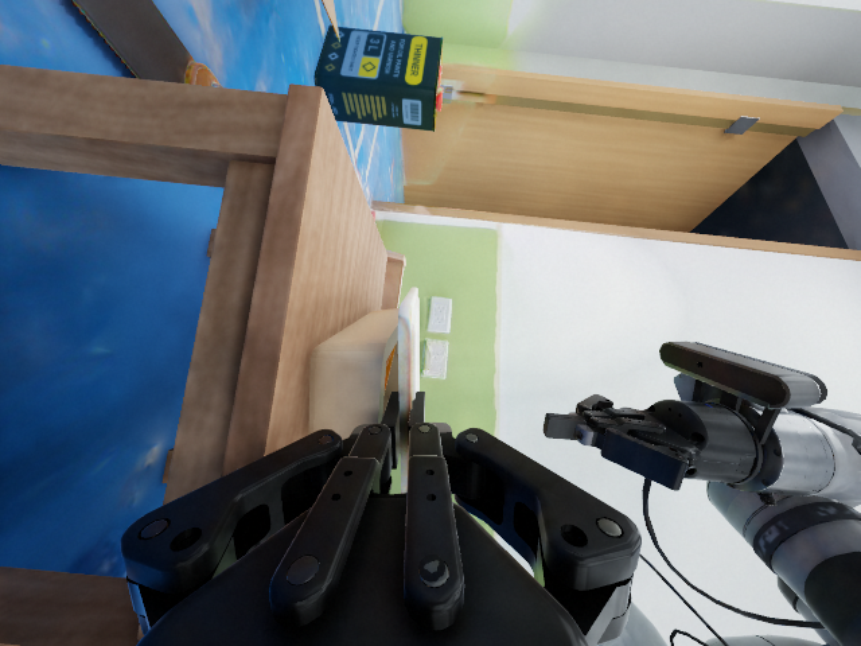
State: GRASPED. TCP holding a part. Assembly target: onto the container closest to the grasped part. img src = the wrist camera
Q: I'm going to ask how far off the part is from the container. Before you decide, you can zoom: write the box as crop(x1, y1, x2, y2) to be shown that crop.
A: crop(140, 110, 620, 590)
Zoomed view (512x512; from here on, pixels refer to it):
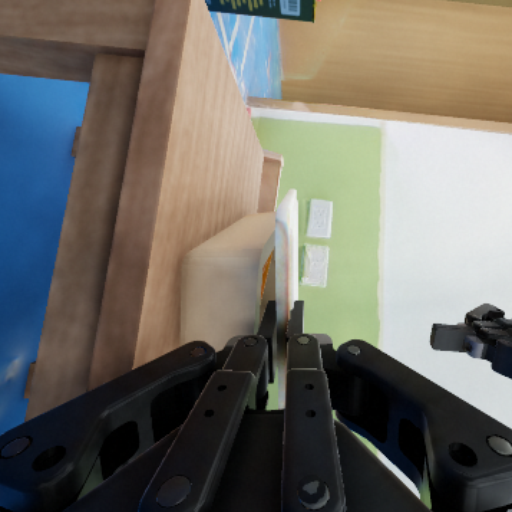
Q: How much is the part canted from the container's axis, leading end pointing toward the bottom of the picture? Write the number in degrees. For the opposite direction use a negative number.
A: 6
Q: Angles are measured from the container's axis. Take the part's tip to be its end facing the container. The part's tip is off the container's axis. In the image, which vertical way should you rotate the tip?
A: Up
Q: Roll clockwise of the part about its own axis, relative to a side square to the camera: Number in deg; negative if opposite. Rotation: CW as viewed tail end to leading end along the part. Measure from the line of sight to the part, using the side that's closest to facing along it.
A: -20
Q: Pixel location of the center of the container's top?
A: (274, 293)
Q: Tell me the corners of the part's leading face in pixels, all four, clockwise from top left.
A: (290, 188), (291, 299), (279, 453), (274, 213)
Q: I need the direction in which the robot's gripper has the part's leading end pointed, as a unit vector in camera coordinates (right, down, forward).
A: [-1.00, 0.00, -0.03]
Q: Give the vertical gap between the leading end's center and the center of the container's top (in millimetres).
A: 8.9
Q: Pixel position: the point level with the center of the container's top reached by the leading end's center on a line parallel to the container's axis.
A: (274, 274)
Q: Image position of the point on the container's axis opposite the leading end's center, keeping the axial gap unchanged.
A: (285, 294)
